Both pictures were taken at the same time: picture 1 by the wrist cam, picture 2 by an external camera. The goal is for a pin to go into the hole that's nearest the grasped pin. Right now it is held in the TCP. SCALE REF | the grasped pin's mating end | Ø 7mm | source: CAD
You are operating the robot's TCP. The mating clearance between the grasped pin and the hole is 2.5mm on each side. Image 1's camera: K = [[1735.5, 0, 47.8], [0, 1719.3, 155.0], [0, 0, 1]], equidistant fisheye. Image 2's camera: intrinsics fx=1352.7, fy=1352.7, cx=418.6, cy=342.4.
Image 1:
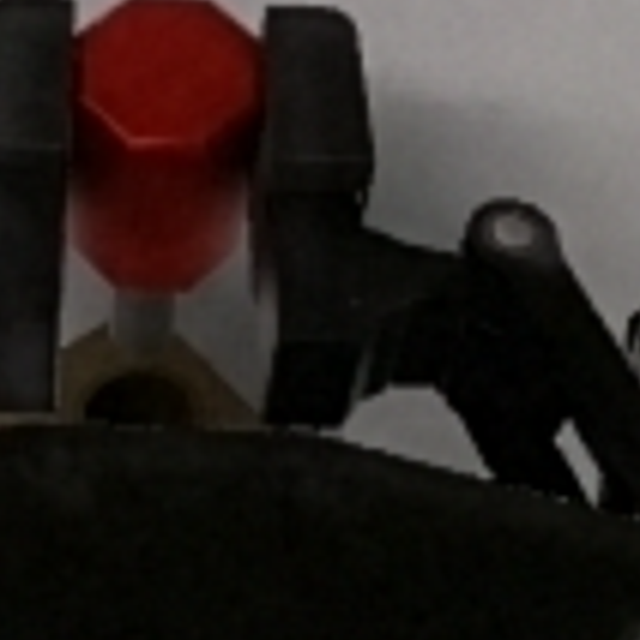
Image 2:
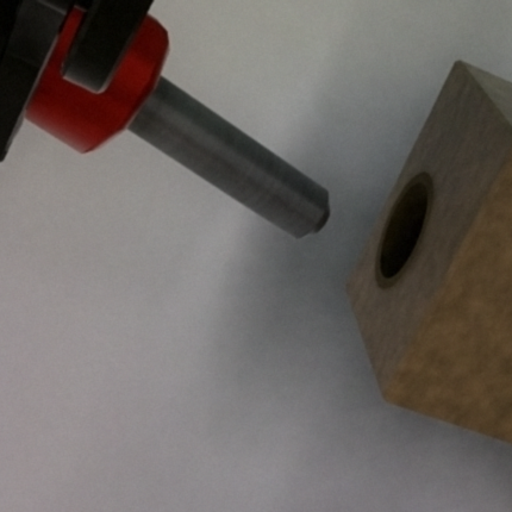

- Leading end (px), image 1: (140, 333)
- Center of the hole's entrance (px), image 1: (138, 415)
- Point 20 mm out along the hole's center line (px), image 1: (132, 302)
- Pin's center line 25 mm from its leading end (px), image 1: (152, 230)
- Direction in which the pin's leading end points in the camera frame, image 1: [0.00, 0.49, 0.87]
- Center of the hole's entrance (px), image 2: (403, 230)
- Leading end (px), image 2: (319, 220)
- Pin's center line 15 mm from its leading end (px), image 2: (219, 152)
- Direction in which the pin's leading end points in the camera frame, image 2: [0.72, 0.46, 0.51]
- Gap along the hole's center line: 8.8 mm
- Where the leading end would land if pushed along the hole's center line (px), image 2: (385, 245)
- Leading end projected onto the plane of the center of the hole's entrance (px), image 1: (142, 380)
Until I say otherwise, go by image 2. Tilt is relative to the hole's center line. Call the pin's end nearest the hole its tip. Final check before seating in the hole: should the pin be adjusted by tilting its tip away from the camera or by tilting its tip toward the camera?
It should be adjusted by tilting its tip 9.5° toward the camera.
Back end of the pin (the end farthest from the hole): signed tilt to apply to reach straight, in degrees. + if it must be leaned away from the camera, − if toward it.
9.5°
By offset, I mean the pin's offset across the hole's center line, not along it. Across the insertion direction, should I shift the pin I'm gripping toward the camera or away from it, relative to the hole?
I should shift it toward the camera.
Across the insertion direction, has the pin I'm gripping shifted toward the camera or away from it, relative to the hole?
It has shifted away from the camera.
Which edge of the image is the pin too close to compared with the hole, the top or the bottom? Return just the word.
bottom
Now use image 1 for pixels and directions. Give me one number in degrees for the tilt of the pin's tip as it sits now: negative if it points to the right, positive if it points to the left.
+3.7°
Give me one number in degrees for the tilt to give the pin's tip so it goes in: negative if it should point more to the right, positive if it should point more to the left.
-3.7°
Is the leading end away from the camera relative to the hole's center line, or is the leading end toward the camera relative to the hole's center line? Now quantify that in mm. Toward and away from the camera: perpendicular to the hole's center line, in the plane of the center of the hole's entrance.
4.7 mm away
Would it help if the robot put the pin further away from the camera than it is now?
No
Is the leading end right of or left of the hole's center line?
Right
